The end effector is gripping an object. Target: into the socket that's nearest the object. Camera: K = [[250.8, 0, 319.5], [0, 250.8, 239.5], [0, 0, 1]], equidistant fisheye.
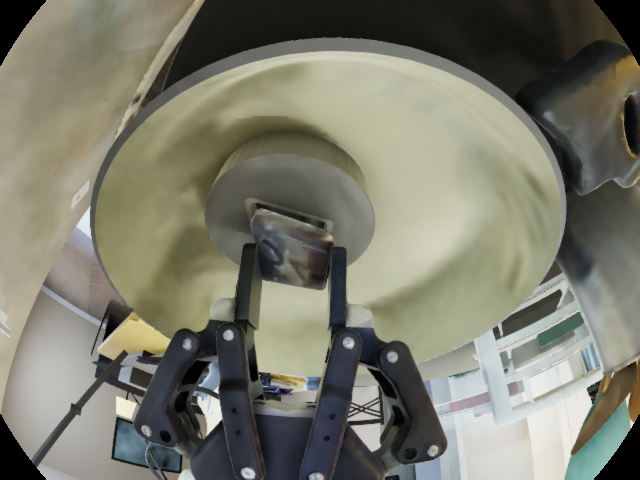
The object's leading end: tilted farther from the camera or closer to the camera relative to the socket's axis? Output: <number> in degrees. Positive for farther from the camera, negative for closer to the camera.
18

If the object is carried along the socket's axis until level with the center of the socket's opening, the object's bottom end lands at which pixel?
[293, 232]

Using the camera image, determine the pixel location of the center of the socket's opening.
[287, 232]

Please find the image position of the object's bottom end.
[292, 243]

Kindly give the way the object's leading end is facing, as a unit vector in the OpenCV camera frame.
[-0.04, -0.49, 0.87]
